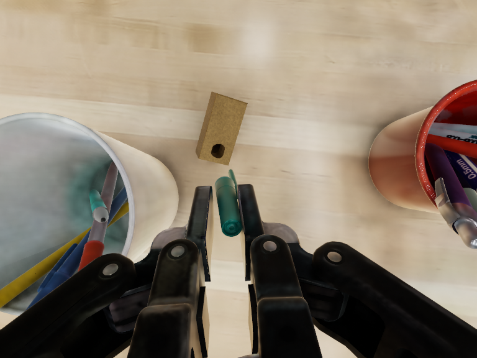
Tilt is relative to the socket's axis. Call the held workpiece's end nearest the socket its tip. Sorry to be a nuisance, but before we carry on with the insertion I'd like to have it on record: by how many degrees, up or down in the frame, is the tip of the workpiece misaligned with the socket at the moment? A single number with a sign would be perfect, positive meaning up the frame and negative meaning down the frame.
+2°

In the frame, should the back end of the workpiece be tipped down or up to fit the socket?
up

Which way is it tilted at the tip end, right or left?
right

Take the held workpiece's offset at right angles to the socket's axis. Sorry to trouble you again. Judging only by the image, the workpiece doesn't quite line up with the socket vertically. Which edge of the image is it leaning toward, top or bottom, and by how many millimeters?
Bottom, 3.6 mm
